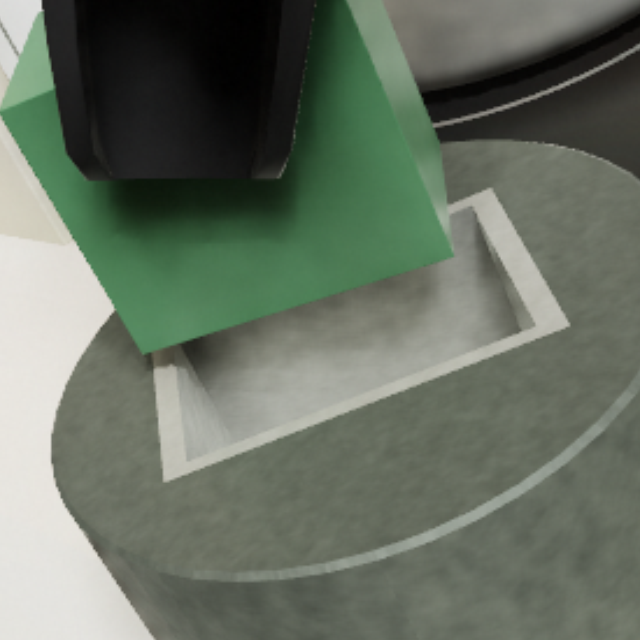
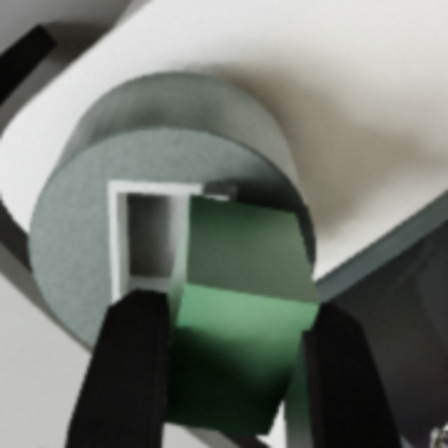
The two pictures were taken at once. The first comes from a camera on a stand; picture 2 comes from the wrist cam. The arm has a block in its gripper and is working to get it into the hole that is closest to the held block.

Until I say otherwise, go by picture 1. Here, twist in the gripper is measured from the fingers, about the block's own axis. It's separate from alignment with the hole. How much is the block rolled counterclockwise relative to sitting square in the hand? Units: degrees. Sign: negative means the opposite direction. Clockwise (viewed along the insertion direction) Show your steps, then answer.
Across its leading end, its midline runs from (152, 294) to (446, 196)
Square in the fingers, that would run from (152, 304) to (444, 186)
So it's rolled about 7° clockwise
So: -7

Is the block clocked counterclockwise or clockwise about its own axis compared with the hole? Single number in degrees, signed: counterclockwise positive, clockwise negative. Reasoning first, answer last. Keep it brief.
Across its leading end, its midline runs from (152, 294) to (446, 196)
Matched to the hole, that would run from (152, 308) to (442, 182)
So it's rolled about 10° clockwise
So: -10

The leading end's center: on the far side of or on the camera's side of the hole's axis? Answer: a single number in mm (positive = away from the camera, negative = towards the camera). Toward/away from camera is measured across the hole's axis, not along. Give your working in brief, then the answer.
Picture 1: leading end at (292, 247), hole at (334, 328)
Picture 2: leading end at (225, 270), hole at (171, 263)
Let g be the gap along the axis, d the offset away from picture 1's camera, and s the offset to the right in picture 1
s ≈ -0.2 mm
In picture 1 it looks 11.3 mm out along the axis: 0.83 g + 0.56 d = 11.3
In picture 2 it looks 13.7 mm across the axis (right is positive): 0.99 d + 0.14 s = 13.7
Solving: g = 4.3 mm, d = 13.9 mm
So: 13.9
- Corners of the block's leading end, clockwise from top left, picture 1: (162, 239), (439, 142), (454, 257), (142, 355)
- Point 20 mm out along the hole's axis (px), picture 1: (268, 192)
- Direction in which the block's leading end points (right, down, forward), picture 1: [0.47, 0.74, 0.49]
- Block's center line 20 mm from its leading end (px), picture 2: (228, 319)
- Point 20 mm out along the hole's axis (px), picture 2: (167, 311)
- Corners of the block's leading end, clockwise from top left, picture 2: (190, 193), (295, 213), (256, 335), (161, 320)
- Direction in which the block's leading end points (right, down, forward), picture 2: [-0.08, -0.34, 0.94]
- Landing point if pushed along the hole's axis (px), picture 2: (224, 260)
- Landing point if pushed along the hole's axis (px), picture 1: (305, 273)
